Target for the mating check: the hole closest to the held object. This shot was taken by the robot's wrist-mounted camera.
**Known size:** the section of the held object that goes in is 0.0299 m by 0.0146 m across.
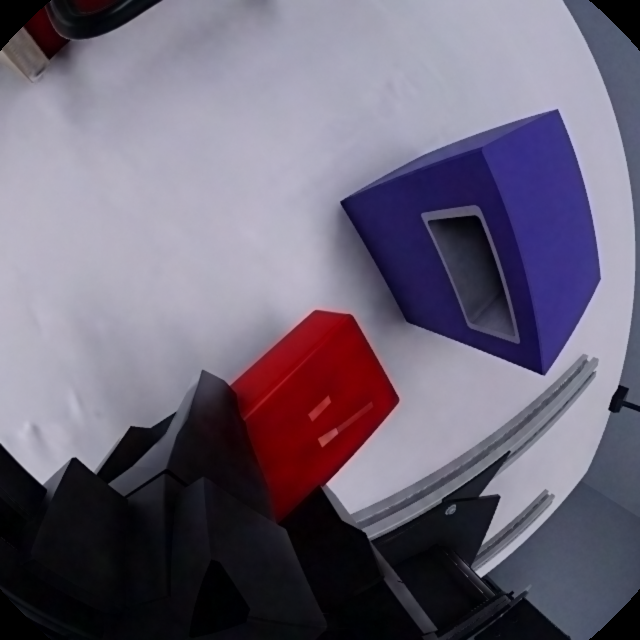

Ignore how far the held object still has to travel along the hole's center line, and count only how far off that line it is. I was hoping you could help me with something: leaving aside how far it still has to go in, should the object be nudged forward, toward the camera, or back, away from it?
forward
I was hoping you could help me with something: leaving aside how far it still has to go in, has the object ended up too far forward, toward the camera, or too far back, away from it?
back
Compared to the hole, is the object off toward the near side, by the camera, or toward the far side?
Toward the far side, 11 mm.
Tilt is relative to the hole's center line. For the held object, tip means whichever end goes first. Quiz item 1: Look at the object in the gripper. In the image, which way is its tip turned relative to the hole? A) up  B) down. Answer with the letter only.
A
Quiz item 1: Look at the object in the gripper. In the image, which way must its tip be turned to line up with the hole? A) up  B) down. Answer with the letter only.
B
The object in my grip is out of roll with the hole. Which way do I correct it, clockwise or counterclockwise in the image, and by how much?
Counterclockwise, by 3.6°.
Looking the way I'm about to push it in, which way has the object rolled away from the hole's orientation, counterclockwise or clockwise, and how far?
Clockwise, 3.6°.
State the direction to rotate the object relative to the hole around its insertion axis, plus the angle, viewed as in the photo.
counterclockwise, 3.6°
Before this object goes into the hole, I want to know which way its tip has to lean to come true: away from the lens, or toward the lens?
Toward the lens
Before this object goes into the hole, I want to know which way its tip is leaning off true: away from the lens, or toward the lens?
Away from the lens
